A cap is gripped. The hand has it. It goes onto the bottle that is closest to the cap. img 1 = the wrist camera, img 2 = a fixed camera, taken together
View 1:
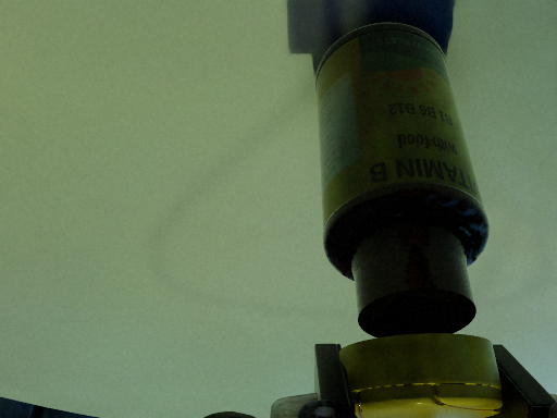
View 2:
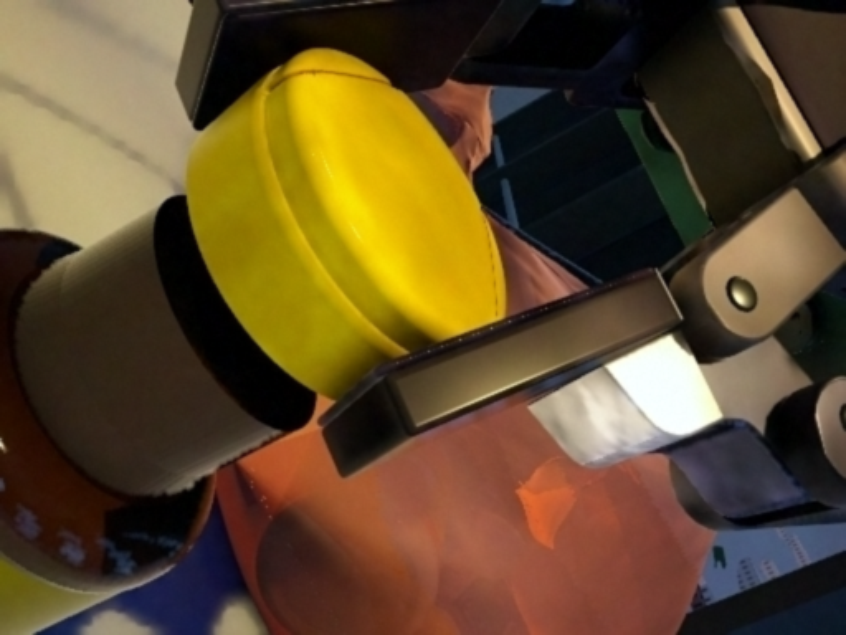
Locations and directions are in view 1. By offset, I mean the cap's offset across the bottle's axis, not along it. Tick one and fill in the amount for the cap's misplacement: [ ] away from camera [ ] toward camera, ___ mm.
Toward camera, 2 mm
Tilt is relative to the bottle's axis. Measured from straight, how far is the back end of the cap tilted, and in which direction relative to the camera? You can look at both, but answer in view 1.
13°, away from the camera
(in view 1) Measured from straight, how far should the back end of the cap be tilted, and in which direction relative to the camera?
13°, toward the camera
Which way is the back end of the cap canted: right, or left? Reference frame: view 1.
It's canted left.
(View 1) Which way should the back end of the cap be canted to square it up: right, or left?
It should be canted right.
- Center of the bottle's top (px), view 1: (416, 317)
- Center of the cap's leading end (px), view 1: (413, 349)
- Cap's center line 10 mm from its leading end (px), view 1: (418, 389)
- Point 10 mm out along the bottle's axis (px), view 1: (421, 351)
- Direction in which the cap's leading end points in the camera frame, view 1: [-0.01, -0.91, 0.42]
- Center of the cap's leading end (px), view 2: (313, 257)
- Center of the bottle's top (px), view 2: (243, 311)
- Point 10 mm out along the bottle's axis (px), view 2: (310, 274)
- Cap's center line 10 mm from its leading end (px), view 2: (375, 217)
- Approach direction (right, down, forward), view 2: [-0.86, 0.44, 0.24]
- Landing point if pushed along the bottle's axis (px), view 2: (244, 295)
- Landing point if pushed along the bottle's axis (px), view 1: (408, 314)
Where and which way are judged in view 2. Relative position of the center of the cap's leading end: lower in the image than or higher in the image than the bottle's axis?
Higher
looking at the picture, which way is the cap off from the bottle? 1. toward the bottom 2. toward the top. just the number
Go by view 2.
2
